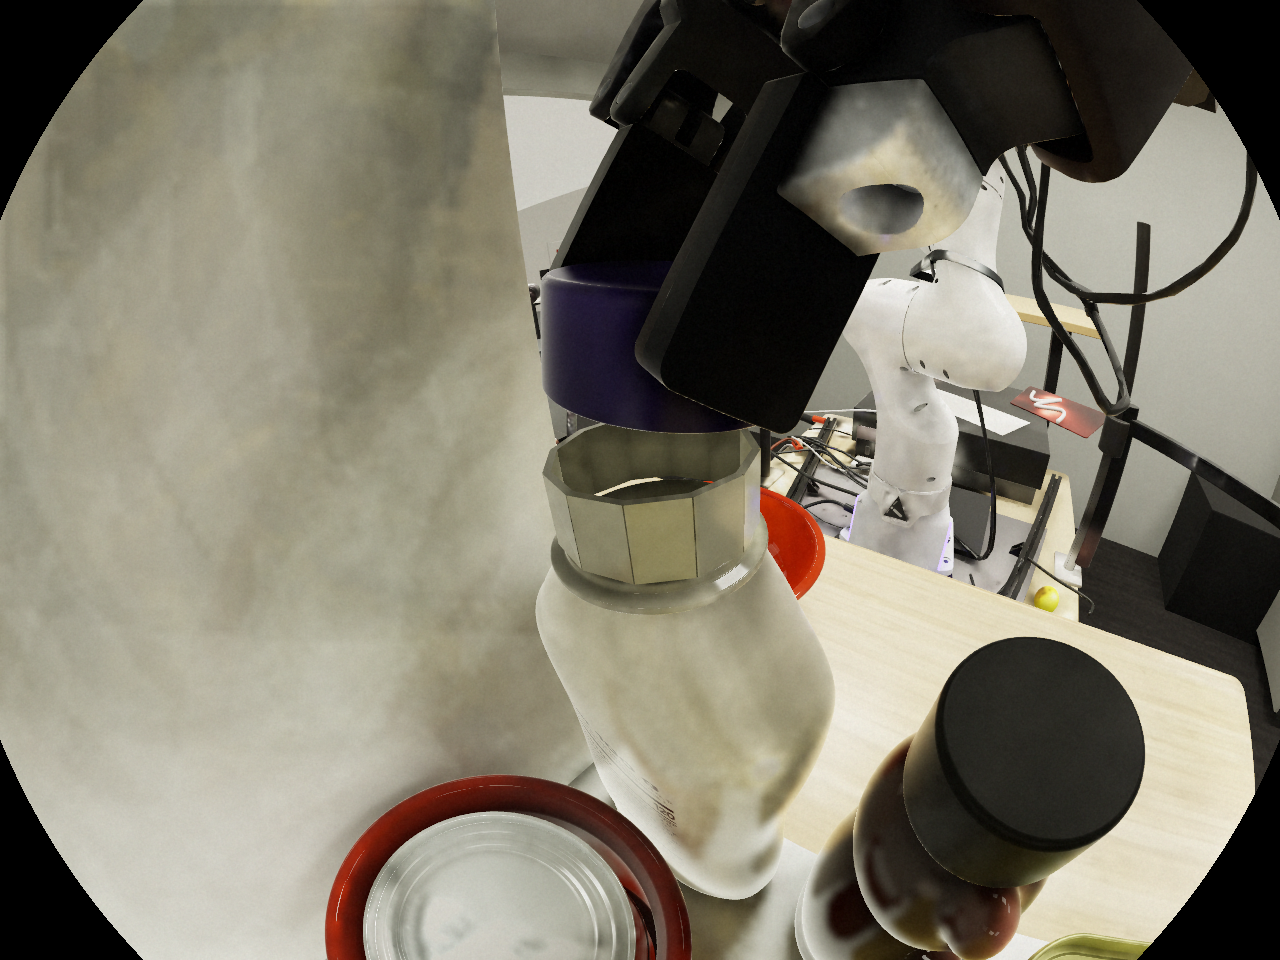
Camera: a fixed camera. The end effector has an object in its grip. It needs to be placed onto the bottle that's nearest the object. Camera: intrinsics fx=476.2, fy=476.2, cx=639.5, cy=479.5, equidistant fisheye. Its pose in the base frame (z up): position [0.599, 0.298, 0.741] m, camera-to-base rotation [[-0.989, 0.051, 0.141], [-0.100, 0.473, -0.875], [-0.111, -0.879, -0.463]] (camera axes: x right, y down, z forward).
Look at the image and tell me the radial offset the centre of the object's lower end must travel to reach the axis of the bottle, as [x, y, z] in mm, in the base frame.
[4.2, 3.4, 0.0]
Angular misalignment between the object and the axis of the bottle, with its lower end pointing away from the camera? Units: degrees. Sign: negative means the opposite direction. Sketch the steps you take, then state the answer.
If it were straight, the object would be seen about 74° from end-on
It's seen about 70° from end-on
Its rear end leans 74 - 70 = 4° towards the camera, so its lower end points away from the camera
Answer: 4
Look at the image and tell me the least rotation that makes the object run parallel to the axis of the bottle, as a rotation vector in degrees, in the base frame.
[4, 8, 0]
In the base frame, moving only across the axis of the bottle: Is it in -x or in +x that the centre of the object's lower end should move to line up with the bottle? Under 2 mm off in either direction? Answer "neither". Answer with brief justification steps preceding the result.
Move right ≈ -4.5 mm, along [-1.00, -0.10, 0.00]
Move away from the camera ≈ -3.0 mm, along [0.10, -1.00, 0.00]
x: -4.5 × -1.0 + -3.0 × 0.1 = 4.2 mm
Answer: +x
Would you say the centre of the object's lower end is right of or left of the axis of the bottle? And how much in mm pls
Right, 4.5 mm
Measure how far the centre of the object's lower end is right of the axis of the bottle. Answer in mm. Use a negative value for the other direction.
4.5
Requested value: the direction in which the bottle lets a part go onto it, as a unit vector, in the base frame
[0.00, 0.00, -1.00]
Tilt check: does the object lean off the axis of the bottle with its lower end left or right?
Left
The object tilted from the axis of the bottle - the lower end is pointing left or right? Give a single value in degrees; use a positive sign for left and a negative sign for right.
8
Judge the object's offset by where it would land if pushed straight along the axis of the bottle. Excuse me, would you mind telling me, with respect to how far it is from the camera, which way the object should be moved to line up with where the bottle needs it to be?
Nearer the camera
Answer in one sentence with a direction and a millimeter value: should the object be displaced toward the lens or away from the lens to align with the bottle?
It should be displaced 3.0 mm toward the lens.
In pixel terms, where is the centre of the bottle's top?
(650, 448)
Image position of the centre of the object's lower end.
(670, 379)
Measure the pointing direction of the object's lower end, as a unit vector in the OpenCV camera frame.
[-0.02, 0.85, 0.53]
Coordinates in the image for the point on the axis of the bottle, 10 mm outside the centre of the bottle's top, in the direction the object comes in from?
(643, 391)
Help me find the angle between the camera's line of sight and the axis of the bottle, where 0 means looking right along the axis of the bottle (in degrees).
66°
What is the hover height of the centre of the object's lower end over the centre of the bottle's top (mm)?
10.6 mm
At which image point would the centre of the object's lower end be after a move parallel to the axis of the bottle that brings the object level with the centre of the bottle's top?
(675, 438)
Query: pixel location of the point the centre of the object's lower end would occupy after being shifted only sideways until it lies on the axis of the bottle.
(643, 387)
